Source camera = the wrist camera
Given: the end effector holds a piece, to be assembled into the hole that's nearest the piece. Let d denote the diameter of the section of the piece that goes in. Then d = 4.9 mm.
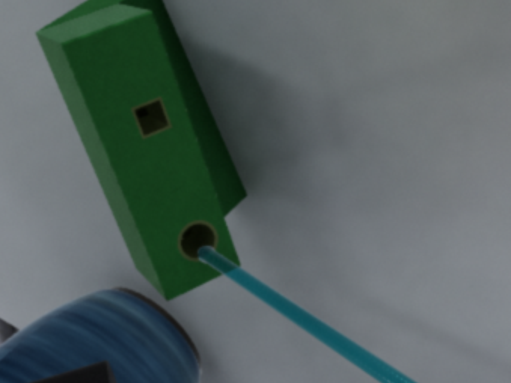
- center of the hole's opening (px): (198, 241)
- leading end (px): (203, 251)
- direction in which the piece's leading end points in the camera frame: [-0.54, -0.33, 0.77]
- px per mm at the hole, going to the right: 3.5
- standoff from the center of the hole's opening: 1 mm
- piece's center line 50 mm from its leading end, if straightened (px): (280, 315)

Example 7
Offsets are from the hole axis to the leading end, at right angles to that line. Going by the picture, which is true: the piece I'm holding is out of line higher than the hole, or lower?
lower

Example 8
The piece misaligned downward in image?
Yes

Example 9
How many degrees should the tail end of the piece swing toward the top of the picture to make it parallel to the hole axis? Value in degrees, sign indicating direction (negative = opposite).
-1

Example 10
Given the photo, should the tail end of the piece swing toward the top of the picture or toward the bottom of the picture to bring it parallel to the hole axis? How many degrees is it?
down, 1°

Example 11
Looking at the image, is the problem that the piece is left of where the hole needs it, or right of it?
It's right of it.

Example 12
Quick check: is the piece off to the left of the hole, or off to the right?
It's off to the right.
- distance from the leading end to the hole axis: 3 mm
